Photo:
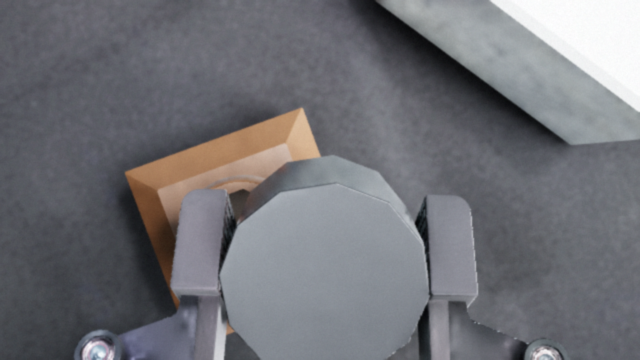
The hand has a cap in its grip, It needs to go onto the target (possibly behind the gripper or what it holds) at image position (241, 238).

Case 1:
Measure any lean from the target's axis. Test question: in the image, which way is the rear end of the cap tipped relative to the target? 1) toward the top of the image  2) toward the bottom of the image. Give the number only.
2

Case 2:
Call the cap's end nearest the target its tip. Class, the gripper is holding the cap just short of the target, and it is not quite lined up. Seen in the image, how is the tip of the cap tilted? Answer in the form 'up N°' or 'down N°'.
up 13°

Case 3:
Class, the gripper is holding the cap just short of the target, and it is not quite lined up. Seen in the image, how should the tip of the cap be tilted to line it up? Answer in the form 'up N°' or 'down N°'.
down 13°

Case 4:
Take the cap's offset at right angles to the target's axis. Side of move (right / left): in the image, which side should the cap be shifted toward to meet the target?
Left

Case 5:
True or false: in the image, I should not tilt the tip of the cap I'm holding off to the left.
False
